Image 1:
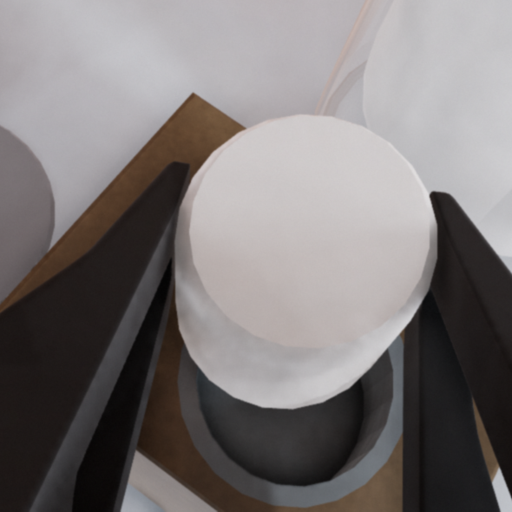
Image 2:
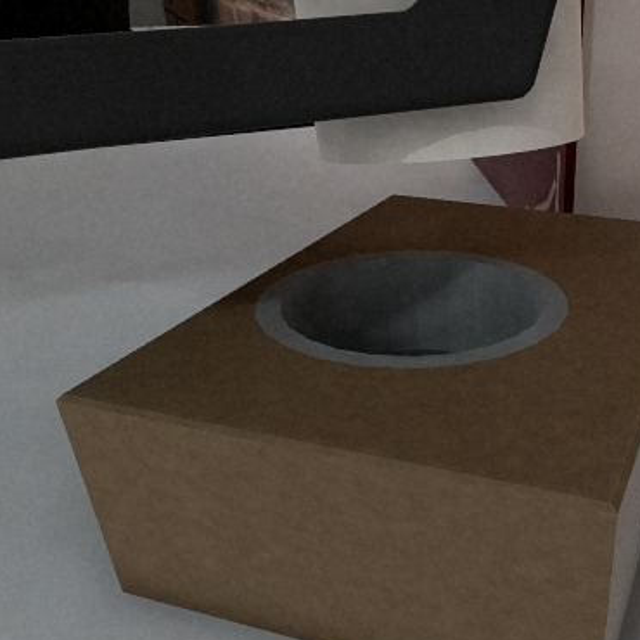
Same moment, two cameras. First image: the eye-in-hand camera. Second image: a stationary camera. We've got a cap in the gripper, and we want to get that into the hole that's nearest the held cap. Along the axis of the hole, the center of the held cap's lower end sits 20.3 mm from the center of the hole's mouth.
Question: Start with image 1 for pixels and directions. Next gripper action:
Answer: Tilt the cap's tail end 7.5° right and 3.5° up in the image, pivoting on its bottom. Move the cap 6.7 mm right and 7.8 mm down in the image. Then slide it straight in.
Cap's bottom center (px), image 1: (286, 292)
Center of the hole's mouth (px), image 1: (297, 375)
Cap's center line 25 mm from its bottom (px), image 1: (305, 238)
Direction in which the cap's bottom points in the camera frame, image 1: [-0.06, 0.44, 0.90]
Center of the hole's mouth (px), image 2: (414, 299)
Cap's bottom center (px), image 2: (452, 144)
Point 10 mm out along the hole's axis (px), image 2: (410, 233)
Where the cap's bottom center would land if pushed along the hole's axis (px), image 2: (456, 278)
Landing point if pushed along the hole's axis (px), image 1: (260, 331)
